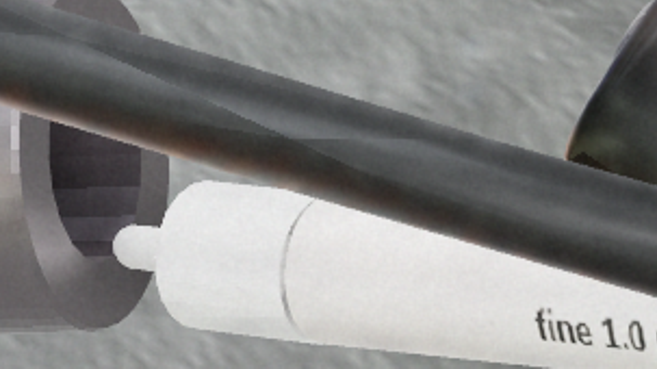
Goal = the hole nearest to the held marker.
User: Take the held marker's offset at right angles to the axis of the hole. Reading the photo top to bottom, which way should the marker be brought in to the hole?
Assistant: Toward the top
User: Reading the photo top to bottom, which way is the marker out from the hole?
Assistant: Toward the bottom
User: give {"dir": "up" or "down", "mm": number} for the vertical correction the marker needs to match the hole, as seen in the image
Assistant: {"dir": "up", "mm": 7.2}
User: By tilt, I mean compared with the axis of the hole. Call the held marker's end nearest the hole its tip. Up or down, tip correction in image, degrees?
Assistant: Down 7°
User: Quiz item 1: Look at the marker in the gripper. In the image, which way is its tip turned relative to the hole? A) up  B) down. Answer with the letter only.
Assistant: A
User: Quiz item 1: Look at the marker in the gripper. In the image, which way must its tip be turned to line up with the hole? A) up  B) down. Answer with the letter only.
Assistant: B
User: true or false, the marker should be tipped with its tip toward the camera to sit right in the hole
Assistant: true
